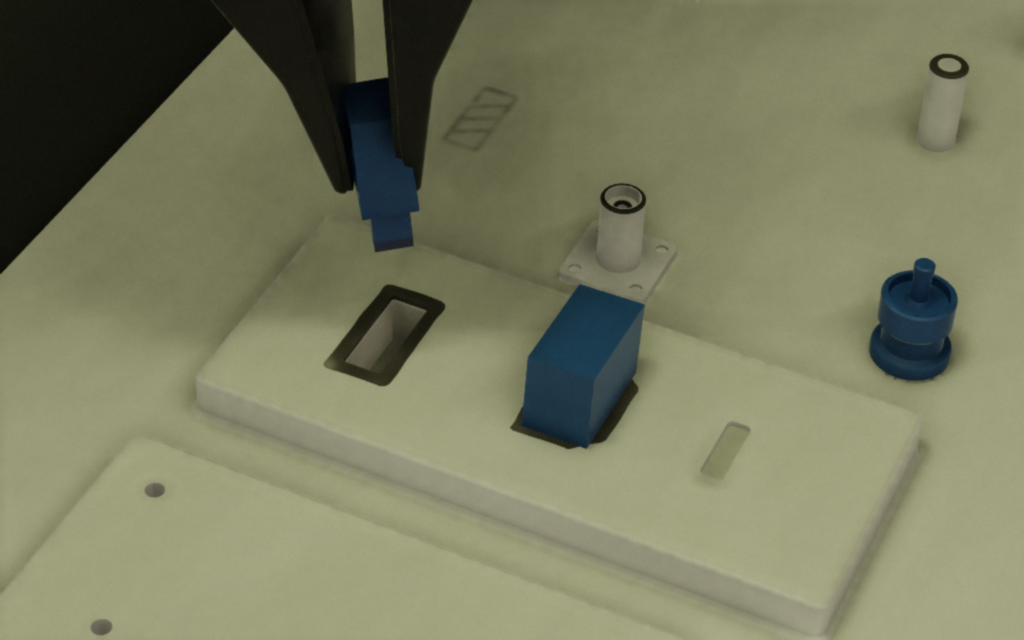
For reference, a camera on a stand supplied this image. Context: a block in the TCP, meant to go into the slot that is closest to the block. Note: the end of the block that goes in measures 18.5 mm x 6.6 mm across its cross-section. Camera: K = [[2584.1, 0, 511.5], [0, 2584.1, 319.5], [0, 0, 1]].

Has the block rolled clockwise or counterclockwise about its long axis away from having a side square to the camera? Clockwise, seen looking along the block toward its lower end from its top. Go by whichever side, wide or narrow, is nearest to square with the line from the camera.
Counterclockwise

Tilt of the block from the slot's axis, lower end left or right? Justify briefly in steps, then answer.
Lower end at [386, 210]
20 mm back along its center line: [375, 126]
If it were straight, that would be at [386, 117]
The difference has a component of 10.2 px left
At about 6.12 px/mm, that's 10.2 / 6.12 = 1.7 mm
Its top leans asin(1.7 / 20) = 5° that way, so its lower end points right
Answer: Right

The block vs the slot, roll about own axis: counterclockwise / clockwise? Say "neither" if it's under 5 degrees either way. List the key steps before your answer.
Across its lower end, its midline runs from [367, 213] to [405, 206]
Matched to the slot, that would run from [368, 204] to [403, 215]
So it's rolled about 36° counterclockwise
Answer: Counterclockwise

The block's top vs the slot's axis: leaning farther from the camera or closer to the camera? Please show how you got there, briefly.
If it were straight, the block would be seen about 50° from end-on
It's seen about 44° from end-on
Its top leans 50 - 44 = 6° closer to the camera, so its lower end points farther from the camera
Answer: Closer
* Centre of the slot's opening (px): [386, 333]
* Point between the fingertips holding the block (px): [377, 165]
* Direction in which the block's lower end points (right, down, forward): [0.05, 0.66, 0.75]
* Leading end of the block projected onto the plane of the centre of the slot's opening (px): [386, 335]
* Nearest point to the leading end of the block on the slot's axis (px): [386, 209]
